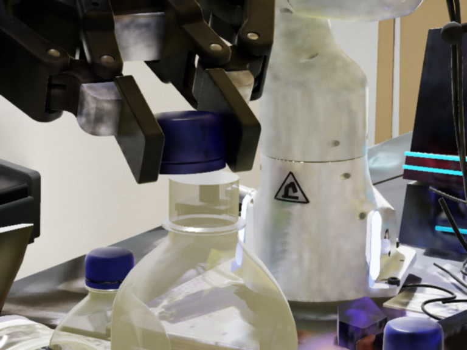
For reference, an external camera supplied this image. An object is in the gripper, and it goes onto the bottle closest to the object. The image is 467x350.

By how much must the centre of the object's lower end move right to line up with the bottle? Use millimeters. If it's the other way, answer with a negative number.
7
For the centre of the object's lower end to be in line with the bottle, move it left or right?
Right
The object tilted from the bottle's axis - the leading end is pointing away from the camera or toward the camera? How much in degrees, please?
Toward, 3°
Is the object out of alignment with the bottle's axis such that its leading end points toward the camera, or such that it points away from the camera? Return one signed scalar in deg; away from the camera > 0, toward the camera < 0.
-3
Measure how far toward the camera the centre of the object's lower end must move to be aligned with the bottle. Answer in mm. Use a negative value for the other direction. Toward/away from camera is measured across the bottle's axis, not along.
-8
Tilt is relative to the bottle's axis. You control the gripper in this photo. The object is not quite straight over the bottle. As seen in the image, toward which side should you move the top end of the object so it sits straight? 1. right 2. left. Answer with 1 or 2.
1
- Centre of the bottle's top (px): [204, 176]
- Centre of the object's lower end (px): [183, 168]
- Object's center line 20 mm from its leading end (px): [181, 113]
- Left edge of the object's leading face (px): [141, 170]
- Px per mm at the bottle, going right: 2.7
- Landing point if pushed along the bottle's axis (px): [184, 181]
